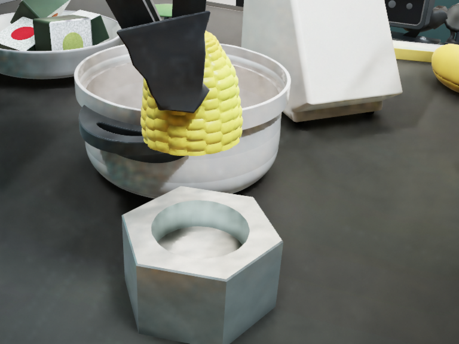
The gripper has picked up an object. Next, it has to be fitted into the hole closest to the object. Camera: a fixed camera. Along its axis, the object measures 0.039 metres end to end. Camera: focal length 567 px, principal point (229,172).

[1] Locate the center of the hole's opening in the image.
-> (200,227)
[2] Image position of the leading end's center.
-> (192,136)
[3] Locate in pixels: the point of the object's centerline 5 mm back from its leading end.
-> (192,124)
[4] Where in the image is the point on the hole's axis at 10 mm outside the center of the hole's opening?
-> (201,205)
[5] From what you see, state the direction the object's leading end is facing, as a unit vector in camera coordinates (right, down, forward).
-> [0.00, 0.91, 0.42]
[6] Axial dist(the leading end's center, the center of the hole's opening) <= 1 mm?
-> no
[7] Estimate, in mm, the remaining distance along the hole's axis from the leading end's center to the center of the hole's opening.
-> 36.0 mm
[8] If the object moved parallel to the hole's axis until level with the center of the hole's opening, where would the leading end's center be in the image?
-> (191,218)
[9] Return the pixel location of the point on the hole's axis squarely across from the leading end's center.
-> (203,144)
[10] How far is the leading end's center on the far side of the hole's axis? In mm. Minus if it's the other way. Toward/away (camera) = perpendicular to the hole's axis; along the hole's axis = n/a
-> +6.0
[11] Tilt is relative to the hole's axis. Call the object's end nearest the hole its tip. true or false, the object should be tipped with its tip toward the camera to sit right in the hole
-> false
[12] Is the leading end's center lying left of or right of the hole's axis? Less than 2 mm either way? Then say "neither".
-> left
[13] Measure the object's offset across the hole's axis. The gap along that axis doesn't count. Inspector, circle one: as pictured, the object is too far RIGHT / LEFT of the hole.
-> Left
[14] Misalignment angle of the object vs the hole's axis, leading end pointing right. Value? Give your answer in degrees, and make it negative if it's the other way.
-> +3
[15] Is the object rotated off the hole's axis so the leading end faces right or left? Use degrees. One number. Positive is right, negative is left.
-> +3
